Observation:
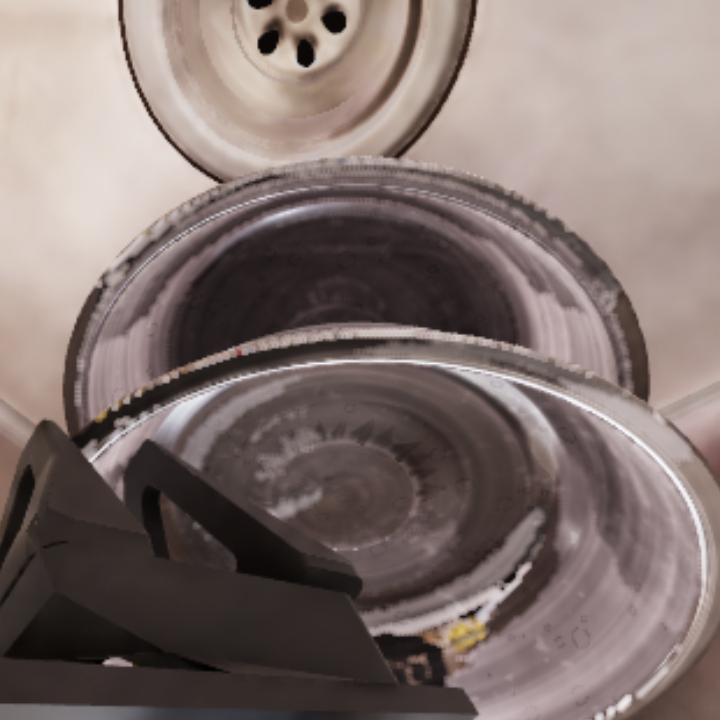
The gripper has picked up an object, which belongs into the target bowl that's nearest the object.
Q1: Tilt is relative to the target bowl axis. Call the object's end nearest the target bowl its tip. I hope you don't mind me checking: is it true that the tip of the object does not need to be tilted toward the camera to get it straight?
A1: No
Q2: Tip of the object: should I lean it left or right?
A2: Right.
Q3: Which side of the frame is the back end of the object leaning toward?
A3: Right
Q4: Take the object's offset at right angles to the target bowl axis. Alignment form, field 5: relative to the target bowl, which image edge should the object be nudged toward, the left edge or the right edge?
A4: Left edge
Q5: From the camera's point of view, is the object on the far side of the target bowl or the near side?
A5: The far side
